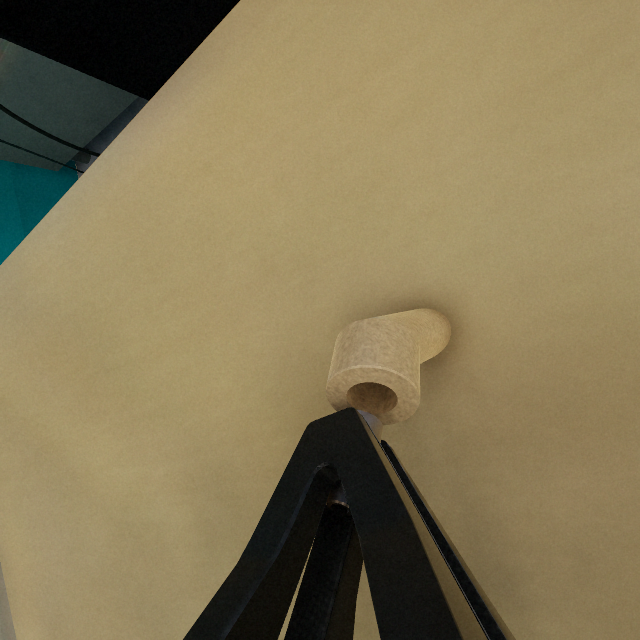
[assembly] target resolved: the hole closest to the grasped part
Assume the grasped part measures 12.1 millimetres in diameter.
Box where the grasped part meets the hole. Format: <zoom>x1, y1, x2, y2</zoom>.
<zoom>240, 310, 460, 530</zoom>
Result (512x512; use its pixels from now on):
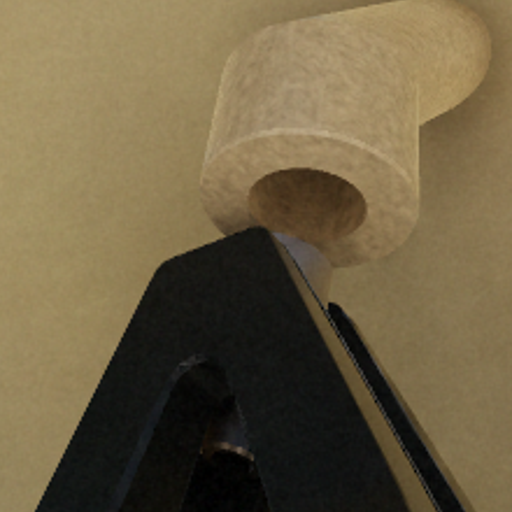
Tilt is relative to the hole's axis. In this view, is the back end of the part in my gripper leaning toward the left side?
Yes
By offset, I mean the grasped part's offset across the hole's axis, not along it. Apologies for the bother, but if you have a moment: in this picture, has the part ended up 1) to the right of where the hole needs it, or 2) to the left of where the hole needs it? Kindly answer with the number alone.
2
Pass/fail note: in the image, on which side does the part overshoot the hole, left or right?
Left
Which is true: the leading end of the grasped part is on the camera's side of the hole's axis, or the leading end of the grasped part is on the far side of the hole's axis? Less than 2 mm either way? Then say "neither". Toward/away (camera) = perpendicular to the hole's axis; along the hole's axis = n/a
Far side
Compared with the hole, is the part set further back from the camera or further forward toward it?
Further back
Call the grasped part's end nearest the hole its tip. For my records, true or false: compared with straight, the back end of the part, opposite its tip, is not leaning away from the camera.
False
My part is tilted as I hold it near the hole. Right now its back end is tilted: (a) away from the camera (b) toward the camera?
a
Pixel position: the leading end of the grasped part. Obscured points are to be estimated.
(282, 258)
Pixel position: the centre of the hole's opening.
(306, 206)
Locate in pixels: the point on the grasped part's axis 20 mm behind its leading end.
(239, 428)
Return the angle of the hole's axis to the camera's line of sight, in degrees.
52.8 deg
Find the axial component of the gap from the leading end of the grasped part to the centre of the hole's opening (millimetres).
2.7 mm
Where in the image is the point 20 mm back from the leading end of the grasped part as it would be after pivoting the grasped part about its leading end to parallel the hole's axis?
(261, 430)
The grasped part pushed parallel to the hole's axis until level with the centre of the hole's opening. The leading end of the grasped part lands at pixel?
(284, 238)
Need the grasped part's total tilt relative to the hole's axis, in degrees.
6.6 deg
